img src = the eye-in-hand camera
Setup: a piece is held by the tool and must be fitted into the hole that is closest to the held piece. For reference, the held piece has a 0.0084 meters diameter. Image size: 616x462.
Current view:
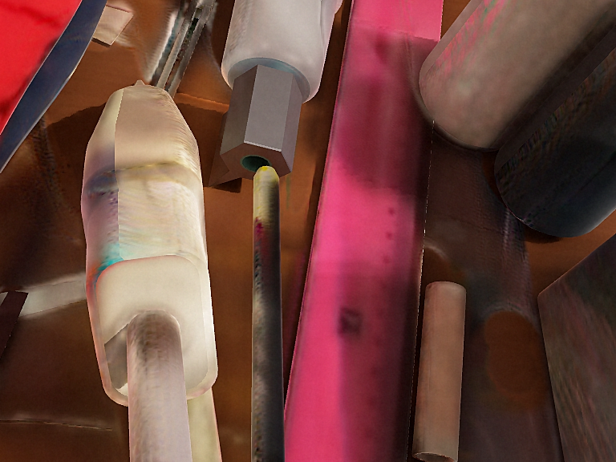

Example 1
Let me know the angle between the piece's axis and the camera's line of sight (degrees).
49°

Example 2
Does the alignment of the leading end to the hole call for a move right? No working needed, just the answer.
no

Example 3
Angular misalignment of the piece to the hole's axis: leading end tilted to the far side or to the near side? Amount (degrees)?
far side, 10°

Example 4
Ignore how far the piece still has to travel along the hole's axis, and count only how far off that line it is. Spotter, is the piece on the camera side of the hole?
Yes

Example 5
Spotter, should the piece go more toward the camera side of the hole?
No

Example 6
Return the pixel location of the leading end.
[266, 172]

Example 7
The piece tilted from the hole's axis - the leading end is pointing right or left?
left

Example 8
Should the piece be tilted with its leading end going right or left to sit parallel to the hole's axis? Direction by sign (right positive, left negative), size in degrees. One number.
+7

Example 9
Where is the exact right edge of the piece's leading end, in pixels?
[277, 172]

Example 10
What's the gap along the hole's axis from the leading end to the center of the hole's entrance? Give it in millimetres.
8.0 mm

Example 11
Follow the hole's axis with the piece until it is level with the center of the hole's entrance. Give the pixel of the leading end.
[269, 151]

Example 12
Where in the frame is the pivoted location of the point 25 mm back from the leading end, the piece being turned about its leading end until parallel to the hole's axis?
[255, 239]

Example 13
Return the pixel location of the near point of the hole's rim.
[257, 156]

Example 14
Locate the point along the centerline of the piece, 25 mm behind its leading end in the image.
[266, 233]

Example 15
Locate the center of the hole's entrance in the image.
[255, 163]

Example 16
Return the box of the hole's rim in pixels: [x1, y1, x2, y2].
[242, 155, 269, 171]
